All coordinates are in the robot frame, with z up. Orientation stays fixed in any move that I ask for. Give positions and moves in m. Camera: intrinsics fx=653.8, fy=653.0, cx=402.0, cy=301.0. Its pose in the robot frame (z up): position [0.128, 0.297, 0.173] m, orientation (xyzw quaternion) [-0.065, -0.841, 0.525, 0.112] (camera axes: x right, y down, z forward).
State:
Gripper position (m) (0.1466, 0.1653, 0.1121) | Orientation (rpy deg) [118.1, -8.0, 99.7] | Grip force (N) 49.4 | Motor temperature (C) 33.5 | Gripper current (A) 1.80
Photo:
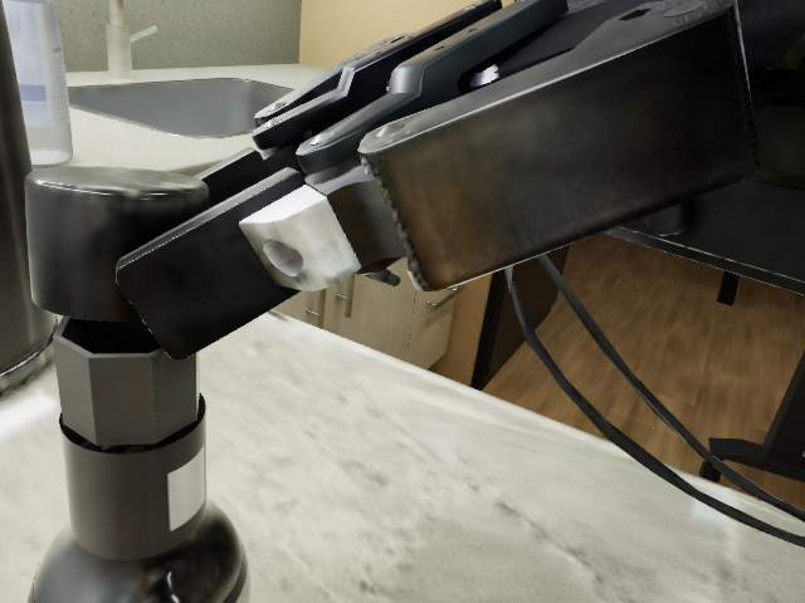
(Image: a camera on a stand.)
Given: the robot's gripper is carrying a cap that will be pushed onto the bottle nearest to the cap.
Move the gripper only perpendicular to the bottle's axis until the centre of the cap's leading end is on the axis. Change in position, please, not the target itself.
(-0.0011, 0.0035, 0.0000)
